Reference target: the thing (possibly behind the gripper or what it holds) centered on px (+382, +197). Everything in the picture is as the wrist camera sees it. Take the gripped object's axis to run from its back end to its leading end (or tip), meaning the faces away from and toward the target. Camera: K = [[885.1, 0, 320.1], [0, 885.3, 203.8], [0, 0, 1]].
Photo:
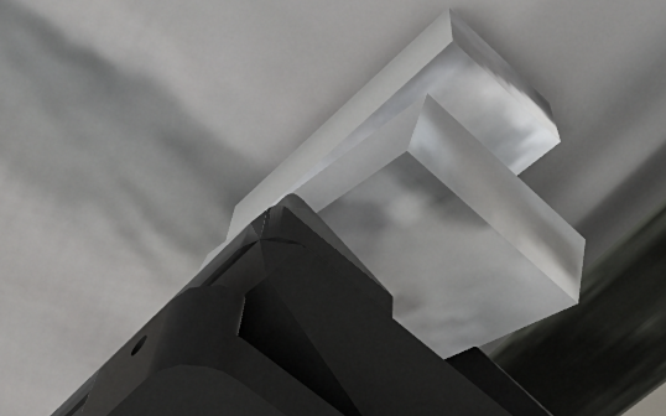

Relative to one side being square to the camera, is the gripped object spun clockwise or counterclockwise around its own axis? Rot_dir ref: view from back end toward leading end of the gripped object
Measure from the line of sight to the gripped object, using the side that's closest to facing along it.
Clockwise
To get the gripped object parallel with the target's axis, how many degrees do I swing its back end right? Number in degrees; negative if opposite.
12
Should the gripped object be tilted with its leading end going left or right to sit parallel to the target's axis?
Left
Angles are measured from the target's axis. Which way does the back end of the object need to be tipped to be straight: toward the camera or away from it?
The back end needs to be tipped toward the camera.
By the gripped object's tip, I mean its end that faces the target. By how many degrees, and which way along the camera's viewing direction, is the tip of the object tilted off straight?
9° toward the camera
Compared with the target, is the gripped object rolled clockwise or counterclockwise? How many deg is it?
Counterclockwise, 1 deg
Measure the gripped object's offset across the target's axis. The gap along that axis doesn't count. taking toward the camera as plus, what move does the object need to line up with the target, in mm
+1.7 mm
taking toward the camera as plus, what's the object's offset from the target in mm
-1.7 mm
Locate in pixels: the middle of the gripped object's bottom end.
(378, 247)
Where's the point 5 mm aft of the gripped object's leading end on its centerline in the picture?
(372, 263)
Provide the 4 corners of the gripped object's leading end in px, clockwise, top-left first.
(207, 254), (427, 92), (585, 239), (342, 359)
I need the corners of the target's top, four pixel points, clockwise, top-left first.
(221, 247), (452, 38), (562, 141), (326, 324)
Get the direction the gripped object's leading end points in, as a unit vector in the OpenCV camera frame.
[0.29, -0.66, 0.69]
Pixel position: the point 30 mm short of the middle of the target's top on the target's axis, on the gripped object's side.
(379, 278)
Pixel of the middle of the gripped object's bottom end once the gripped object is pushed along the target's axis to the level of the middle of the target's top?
(379, 203)
